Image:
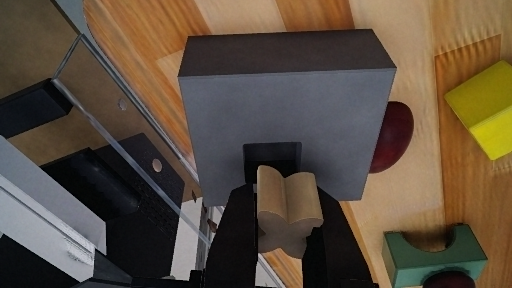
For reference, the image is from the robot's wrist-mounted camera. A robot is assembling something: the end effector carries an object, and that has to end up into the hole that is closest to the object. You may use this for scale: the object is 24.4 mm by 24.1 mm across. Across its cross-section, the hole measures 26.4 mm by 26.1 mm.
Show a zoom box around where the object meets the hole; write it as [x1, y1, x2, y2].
[190, 120, 340, 270]
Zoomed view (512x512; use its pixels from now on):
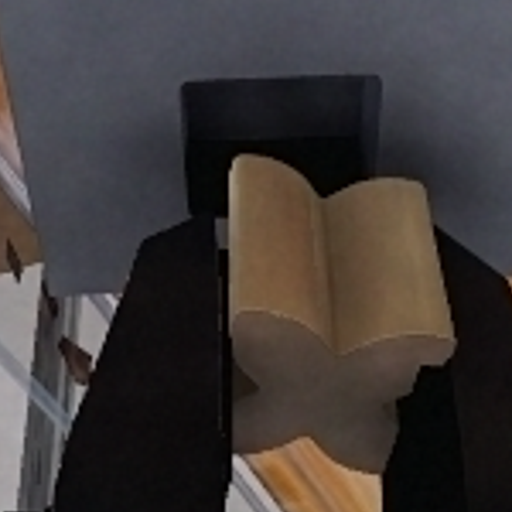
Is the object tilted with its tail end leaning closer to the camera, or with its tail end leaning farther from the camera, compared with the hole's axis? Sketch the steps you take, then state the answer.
If it were straight, the object would be seen about 50° from end-on
It's seen about 44° from end-on
Its tail end leans 50 - 44 = 6° closer to the camera, so its leading end points farther from the camera
So: Closer
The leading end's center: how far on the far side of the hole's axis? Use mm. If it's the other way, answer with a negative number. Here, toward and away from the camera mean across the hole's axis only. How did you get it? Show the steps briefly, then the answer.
Leading end at (308, 237), hole at (280, 150)
Gap along the axis ≈ 13.6 mm
Pushed straight in, it lands at (300, 160)
Its miss has a component of 12.4 px farther from the camera
Scale that way ≈ 5.17 px/mm
Offset = 12.4 / 5.17 = 2.4 mm
So: 2.4
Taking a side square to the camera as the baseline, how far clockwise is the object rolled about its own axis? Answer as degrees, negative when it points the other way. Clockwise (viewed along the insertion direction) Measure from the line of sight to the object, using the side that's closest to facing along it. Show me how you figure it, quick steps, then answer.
Across its leading end, its midline runs from (215, 223) to (399, 251)
Square to the camera, that would run from (213, 244) to (403, 230)
So it's rolled about 17° clockwise
So: 17
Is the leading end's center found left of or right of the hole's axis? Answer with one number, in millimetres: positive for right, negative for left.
2.5
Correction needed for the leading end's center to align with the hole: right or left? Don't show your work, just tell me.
Left
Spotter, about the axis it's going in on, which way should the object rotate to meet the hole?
Counterclockwise
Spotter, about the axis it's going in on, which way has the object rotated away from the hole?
Clockwise
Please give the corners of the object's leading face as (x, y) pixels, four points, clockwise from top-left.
(235, 150), (428, 181), (373, 316), (196, 290)
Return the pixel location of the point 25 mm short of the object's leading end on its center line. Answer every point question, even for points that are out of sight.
(321, 395)
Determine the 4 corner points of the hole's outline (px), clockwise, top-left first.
(178, 81), (383, 72), (372, 211), (188, 219)
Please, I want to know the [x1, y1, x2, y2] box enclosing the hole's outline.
[178, 72, 383, 219]
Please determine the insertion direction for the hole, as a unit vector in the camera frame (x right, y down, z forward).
[-0.03, -0.67, 0.74]
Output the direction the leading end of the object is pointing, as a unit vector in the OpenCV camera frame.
[0.00, -0.59, 0.81]
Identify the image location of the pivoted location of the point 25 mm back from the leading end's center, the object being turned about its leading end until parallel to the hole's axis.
(326, 409)
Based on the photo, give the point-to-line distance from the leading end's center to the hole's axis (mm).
3.5 mm
